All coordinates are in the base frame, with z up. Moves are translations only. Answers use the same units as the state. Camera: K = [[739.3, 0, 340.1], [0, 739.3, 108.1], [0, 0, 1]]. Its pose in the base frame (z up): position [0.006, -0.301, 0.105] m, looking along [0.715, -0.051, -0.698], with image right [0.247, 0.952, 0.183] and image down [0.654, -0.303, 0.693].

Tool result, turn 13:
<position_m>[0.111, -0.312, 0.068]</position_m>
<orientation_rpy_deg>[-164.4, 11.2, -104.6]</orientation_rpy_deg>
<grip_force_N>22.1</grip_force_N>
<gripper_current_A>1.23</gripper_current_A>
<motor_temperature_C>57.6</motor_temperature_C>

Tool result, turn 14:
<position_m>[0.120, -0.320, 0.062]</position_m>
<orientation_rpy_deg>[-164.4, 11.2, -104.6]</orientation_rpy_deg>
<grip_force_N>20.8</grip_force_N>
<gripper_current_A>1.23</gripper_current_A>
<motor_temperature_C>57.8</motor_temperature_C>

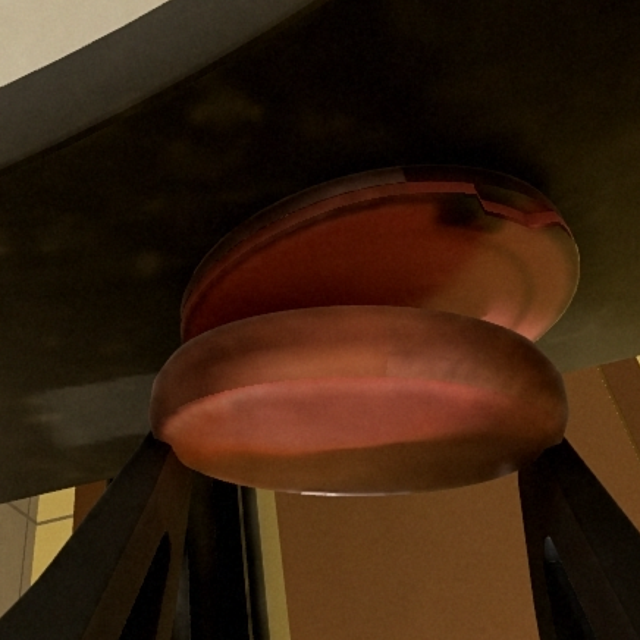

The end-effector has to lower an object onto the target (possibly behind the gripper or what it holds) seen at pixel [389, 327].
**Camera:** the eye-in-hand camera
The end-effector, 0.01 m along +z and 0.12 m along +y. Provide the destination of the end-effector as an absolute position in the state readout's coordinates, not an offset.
[0.120, -0.200, 0.072]
